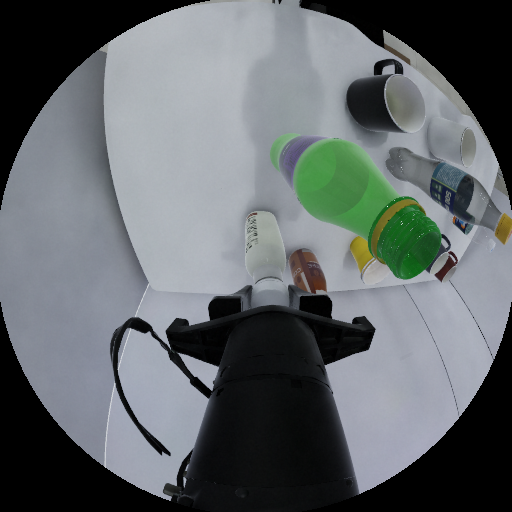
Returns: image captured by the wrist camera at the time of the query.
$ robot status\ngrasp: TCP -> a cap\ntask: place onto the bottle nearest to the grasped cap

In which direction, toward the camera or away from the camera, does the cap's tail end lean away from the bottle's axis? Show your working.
If it were straight, the cap would be seen about 52° from end-on
It's seen about 36° from end-on
Its tail end leans 52 - 36 = 16° toward the camera, so its leading end points away from the camera
Final answer: Toward
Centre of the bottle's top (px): [269, 286]
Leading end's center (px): [270, 294]
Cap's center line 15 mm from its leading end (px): [270, 303]
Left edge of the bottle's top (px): [254, 288]
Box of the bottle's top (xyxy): [254, 276, 283, 295]
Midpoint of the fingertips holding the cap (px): [270, 294]
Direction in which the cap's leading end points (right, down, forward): [0.06, -0.41, 0.91]
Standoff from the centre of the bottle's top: 13.5 mm
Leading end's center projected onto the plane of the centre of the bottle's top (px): [268, 284]
